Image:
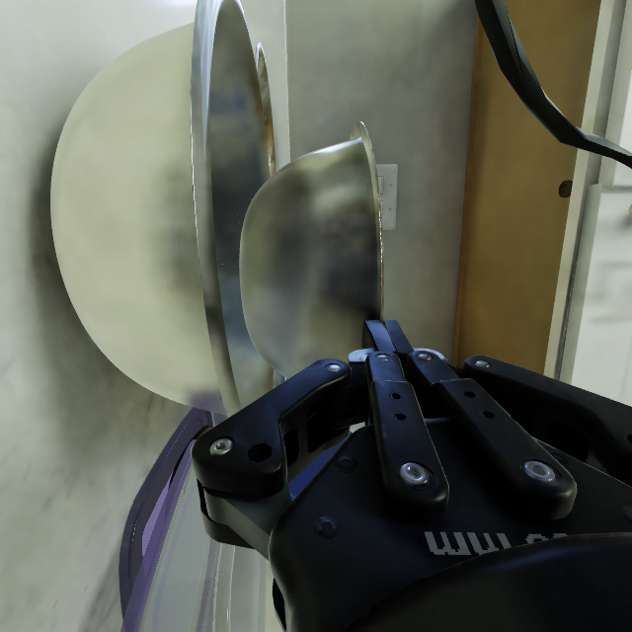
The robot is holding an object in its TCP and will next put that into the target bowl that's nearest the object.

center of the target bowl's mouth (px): [246, 240]
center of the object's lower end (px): [250, 279]
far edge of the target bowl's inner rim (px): [264, 246]
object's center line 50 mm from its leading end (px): [318, 277]
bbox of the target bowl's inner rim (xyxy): [189, 16, 266, 418]
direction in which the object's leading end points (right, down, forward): [-1.00, 0.03, -0.02]
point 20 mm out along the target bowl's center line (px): [273, 240]
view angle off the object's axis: 80.7°
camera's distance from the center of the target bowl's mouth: 26.5 cm
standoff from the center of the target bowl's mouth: 2.4 mm
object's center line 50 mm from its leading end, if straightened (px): [318, 277]
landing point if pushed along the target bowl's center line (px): [247, 279]
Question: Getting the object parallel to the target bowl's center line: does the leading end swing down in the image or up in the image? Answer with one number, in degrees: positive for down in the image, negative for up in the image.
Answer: 0.0
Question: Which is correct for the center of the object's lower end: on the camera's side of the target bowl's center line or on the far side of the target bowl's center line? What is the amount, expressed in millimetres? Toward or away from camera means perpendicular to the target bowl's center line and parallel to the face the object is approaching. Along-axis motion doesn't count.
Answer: Unclear from this view: probably between 13.0 mm to the camera's side and 6.0 mm to the far side. A closer look or another angle would help.
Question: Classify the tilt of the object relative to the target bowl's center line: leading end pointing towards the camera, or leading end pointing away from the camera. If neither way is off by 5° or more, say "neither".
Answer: neither
